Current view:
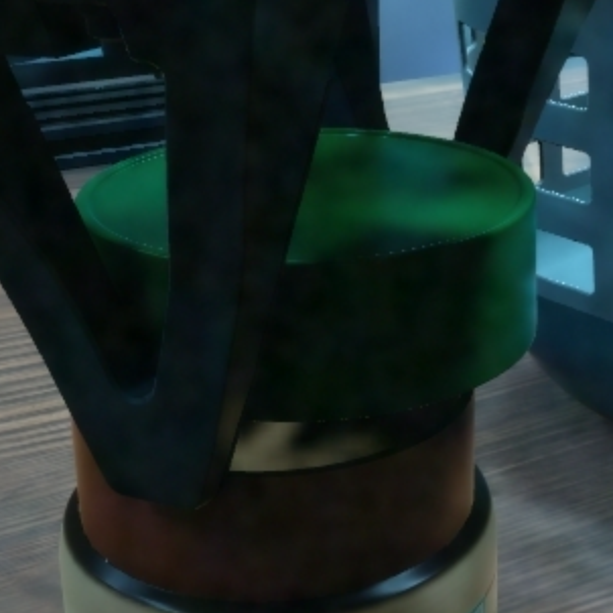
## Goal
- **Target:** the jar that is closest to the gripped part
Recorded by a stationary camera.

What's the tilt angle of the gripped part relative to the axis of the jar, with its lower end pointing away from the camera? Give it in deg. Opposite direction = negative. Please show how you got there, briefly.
If it were straight, the gripped part would be seen about 67° from end-on
It's seen about 67° from end-on
Its tail end leans 67 - 67 = 0°
=> 0

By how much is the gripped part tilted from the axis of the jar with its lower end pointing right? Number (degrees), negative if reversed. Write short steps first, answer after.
Lower end at (312, 322)
20 mm back along its center line: (307, 192)
If it were straight, that would be at (307, 193)
The difference has a component of 0.3 px left
At about 7.06 px/mm, that's 0.3 / 7.06 = 0.0 mm
Its tail end leans asin(0.0 / 20) = 0° that way
=> 0

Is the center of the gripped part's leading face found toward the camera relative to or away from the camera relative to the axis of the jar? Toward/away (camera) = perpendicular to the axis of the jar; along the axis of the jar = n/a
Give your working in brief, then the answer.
Lower end at (312, 322), jar at (275, 377)
Gap along the axis ≈ 7.4 mm
Pushed straight on, it lands at (314, 368)
Its miss has a component of 7.7 px away from the camera
Scale that way ≈ 2.89 px/mm
Offset = 7.7 / 2.89 = 2.7 mm
=> away
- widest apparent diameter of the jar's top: 406 px
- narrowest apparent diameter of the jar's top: 175 px
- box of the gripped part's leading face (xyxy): [84, 247, 536, 423]
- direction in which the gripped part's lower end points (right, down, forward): [0.01, 0.93, 0.36]
